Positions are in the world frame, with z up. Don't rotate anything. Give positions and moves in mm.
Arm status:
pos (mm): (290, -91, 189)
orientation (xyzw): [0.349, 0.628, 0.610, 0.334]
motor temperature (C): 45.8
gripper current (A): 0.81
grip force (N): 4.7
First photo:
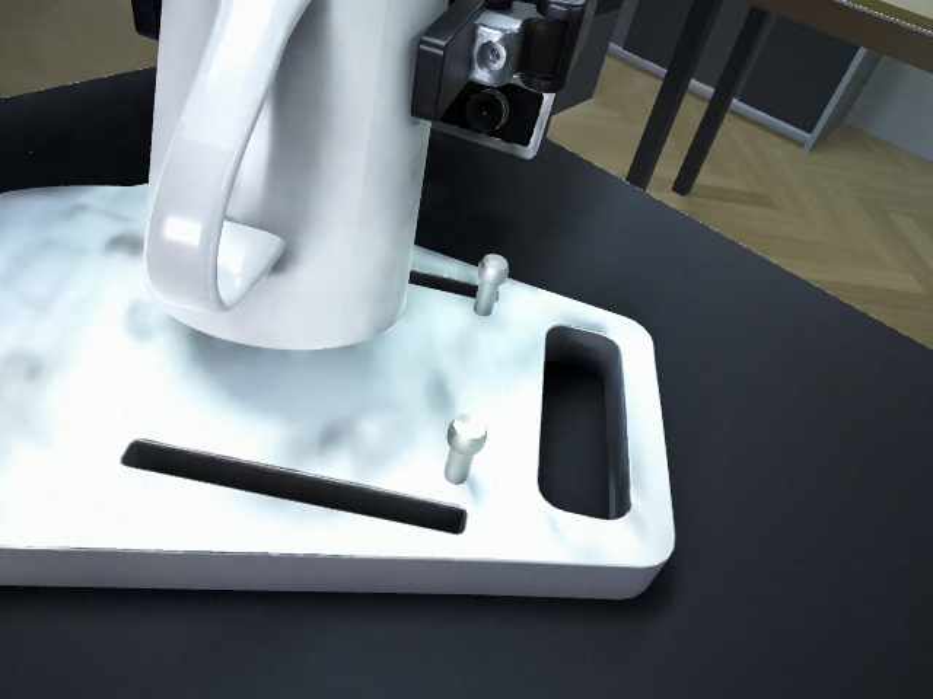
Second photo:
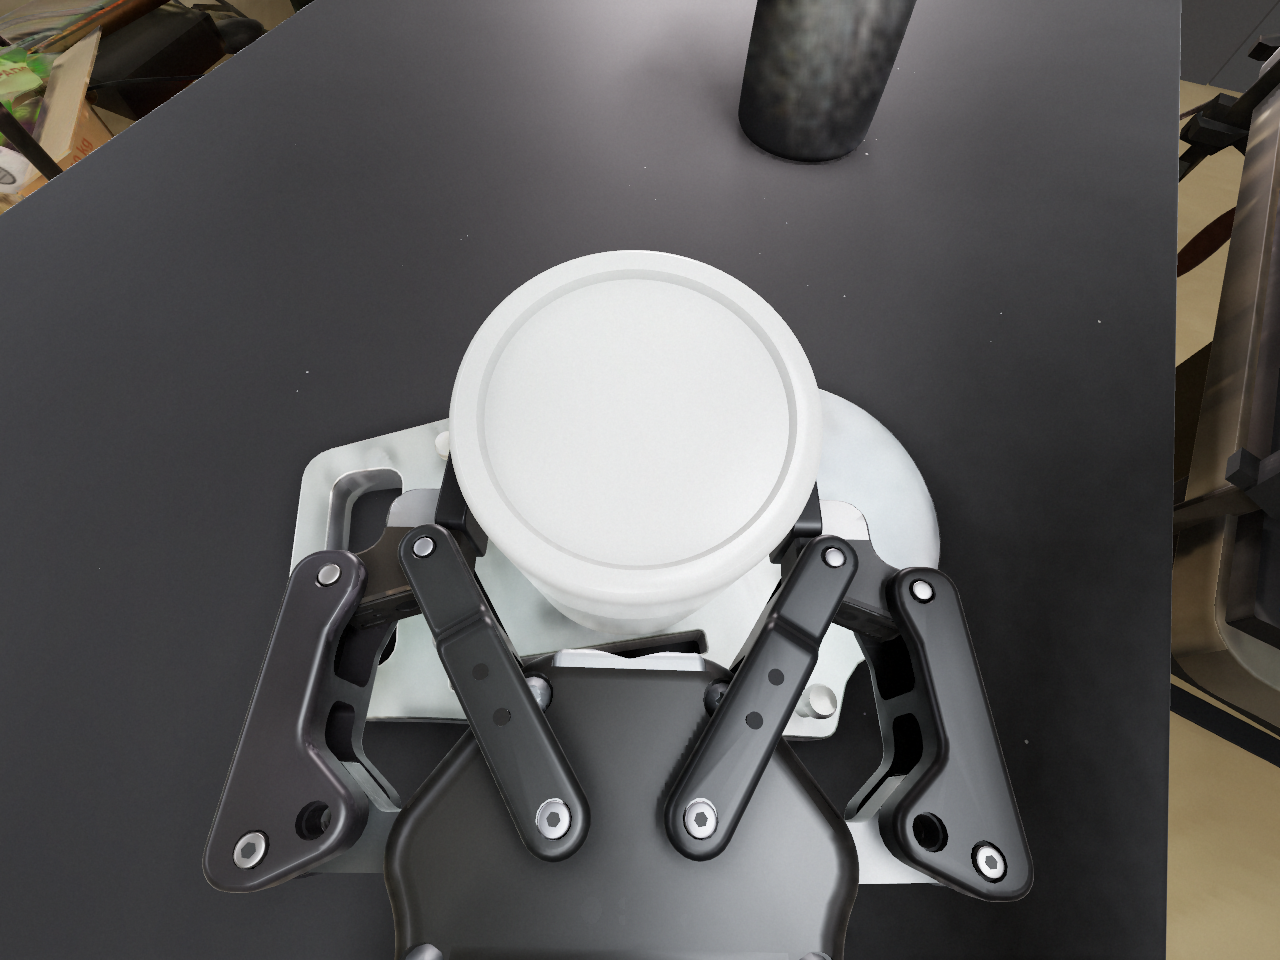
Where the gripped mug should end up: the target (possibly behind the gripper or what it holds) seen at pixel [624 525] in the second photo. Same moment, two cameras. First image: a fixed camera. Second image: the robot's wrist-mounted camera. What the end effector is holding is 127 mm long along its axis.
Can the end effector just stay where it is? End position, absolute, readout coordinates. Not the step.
(290, -91, 189)
